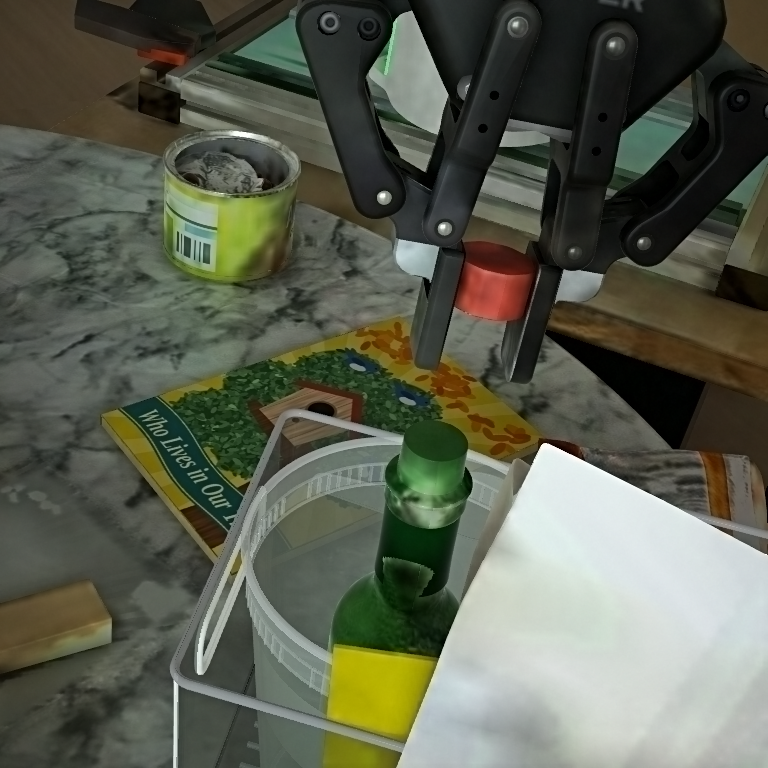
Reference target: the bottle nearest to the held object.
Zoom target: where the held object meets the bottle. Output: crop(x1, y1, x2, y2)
crop(290, 180, 650, 540)
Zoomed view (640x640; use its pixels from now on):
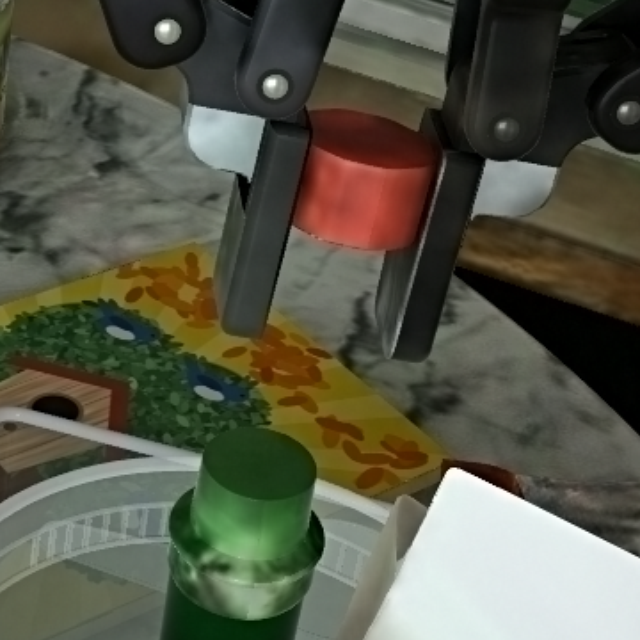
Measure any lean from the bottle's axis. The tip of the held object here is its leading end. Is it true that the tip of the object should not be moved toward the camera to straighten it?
Yes
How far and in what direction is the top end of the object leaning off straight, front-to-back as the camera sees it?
9° away from the camera
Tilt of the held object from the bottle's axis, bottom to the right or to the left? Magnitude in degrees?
left, 3°
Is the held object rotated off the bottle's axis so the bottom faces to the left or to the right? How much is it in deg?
left, 3°
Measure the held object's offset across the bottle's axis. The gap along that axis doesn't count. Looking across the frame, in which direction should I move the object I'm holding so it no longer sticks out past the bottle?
To the left.
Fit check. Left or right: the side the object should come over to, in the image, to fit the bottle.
Left
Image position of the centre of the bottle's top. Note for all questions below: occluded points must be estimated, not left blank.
[259, 462]
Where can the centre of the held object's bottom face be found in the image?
[346, 218]
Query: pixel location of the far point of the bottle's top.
[266, 427]
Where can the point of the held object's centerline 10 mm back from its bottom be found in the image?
[361, 162]
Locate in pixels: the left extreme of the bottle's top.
[201, 451]
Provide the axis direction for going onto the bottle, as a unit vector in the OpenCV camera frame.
[-0.12, 0.79, 0.60]
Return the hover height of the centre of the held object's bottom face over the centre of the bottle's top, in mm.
51.8 mm
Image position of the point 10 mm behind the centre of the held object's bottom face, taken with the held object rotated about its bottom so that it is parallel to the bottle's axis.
[356, 166]
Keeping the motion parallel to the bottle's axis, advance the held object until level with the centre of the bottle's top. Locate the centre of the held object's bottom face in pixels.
[297, 465]
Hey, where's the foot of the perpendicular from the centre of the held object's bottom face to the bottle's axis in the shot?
[305, 215]
